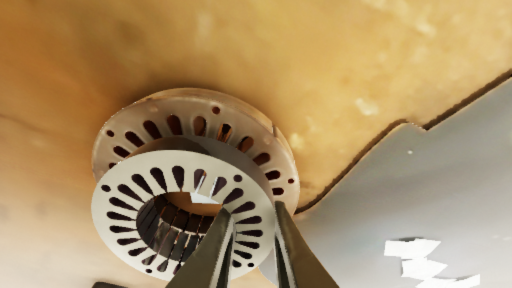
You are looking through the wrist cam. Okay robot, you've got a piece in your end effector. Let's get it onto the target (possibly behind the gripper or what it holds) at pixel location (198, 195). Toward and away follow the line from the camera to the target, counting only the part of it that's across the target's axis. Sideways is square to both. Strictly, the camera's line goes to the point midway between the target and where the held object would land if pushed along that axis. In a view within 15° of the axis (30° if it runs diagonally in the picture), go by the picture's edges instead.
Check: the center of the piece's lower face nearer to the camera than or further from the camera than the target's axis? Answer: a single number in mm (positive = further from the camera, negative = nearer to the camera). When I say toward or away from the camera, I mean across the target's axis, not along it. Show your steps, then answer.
Leading end at (197,205), target at (198,195)
Gap along the axis ≈ 12.7 mm
Pushed straight on, it lands at (203,190)
Its miss has a component of 7.0 px nearer to the camera
Scale that way ≈ 1.14 px/mm
Offset = 7.0 / 1.14 = 6.1 mm
So: -6.1
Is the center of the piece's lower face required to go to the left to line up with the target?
yes
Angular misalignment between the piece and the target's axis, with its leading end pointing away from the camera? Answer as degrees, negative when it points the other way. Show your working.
If it were straight, the piece would be seen about 50° from end-on
It's seen about 46° from end-on
Its rear end leans 50 - 46 = 4° nearer to the camera, so its leading end points further from the camera
So: 4
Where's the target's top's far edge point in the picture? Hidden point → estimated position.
(176,249)
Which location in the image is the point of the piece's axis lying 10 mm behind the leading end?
(191,219)
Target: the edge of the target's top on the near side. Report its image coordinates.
(233,106)
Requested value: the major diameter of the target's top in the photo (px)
214
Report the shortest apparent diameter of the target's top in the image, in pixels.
154
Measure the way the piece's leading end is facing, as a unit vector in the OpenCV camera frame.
[0.00, -0.42, 0.91]
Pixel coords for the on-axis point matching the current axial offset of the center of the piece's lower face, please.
(191,211)
